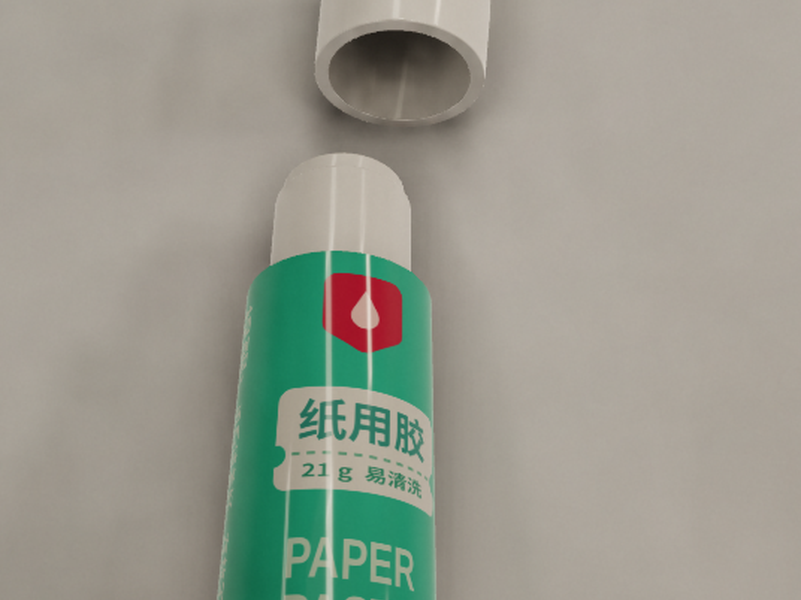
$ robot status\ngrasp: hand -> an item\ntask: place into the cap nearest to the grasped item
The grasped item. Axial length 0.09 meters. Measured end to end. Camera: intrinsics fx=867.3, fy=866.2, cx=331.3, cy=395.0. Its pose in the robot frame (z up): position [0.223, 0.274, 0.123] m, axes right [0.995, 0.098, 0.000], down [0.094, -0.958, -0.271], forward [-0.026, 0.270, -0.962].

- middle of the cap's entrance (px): [398, 78]
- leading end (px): [343, 194]
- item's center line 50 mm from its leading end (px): [330, 523]
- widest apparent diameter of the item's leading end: 121 px
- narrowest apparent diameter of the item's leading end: 80 px
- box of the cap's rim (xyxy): [328, 30, 470, 119]
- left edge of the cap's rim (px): [327, 72]
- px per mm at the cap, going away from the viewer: 4.3
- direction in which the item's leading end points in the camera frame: [0.04, -0.89, 0.46]
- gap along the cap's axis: 18.1 mm
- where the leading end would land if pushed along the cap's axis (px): [354, 87]
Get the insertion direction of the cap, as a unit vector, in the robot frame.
[0.00, 1.00, 0.00]
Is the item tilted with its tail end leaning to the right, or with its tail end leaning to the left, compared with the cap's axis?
right
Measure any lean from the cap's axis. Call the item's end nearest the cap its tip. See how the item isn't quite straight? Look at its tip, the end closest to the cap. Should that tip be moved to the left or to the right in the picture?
Right
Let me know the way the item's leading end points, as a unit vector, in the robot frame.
[-0.06, 0.98, -0.20]
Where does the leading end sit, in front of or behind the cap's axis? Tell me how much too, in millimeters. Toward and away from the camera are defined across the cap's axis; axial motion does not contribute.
behind, 3.1 mm
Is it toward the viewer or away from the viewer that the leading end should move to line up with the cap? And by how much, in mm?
toward, 3.1 mm
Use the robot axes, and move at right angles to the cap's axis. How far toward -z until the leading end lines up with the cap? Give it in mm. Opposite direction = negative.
-3.0
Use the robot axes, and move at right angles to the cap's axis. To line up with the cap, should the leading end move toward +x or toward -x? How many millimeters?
+x, 6.4 mm
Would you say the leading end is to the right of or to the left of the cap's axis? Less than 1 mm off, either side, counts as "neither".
left
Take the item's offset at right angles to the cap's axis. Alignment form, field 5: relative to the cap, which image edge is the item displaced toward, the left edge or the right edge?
Left edge
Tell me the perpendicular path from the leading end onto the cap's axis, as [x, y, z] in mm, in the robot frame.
[6.4, 0.0, 3.0]
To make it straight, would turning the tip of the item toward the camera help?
Yes
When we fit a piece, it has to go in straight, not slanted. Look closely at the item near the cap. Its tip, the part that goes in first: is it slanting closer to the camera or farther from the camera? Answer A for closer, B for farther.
B
